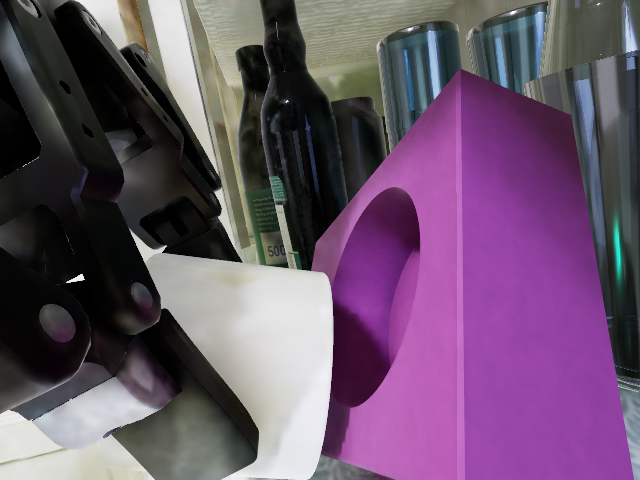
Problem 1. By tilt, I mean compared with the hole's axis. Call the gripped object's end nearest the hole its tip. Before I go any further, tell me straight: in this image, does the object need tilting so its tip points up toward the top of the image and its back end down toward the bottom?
No
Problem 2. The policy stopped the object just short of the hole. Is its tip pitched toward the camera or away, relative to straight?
Its tip is pitched toward the camera.
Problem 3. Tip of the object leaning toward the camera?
Yes
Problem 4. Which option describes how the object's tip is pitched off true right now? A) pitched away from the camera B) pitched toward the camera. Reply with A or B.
B
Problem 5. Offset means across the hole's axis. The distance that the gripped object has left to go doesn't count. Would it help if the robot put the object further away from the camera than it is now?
No
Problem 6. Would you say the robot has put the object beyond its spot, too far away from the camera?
Yes
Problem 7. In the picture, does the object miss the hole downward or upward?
It misses downward in the picture.
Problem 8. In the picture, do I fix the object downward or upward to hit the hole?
Fix it upward in the picture.
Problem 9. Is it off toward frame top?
No
